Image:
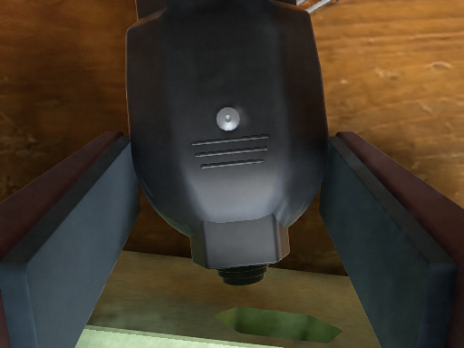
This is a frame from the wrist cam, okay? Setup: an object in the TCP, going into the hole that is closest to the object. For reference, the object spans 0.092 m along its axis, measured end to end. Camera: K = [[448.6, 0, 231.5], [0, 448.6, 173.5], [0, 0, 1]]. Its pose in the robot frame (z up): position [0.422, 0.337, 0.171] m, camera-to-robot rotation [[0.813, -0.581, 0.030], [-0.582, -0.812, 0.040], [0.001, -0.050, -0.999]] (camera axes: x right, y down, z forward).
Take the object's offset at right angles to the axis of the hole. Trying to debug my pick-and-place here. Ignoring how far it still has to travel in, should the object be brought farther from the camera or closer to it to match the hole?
Closer

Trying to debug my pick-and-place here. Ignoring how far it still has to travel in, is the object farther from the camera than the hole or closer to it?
Farther

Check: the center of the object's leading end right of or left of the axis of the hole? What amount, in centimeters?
0.85 cm left

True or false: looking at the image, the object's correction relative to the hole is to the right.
True

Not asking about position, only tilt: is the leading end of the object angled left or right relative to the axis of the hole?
Right

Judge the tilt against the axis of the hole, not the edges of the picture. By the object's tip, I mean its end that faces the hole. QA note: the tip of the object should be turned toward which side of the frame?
Left

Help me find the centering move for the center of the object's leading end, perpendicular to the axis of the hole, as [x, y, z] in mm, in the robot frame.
[5.6, -5.1, 11.1]

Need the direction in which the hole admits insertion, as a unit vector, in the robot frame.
[-0.67, -0.74, 0.00]

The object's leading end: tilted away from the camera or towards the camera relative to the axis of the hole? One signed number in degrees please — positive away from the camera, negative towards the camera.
+7

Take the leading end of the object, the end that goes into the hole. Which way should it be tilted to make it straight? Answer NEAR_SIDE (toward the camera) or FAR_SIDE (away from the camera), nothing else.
NEAR_SIDE

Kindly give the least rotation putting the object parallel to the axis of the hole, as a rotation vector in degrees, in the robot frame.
[-4, 4, -12]

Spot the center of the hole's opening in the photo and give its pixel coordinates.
[277, 323]

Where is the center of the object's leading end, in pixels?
[243, 279]

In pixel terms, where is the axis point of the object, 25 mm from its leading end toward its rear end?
[232, 172]

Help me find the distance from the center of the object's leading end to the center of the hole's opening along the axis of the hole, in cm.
0.60

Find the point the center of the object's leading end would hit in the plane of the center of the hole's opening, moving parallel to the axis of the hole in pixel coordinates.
[240, 305]

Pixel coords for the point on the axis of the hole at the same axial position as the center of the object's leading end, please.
[281, 293]
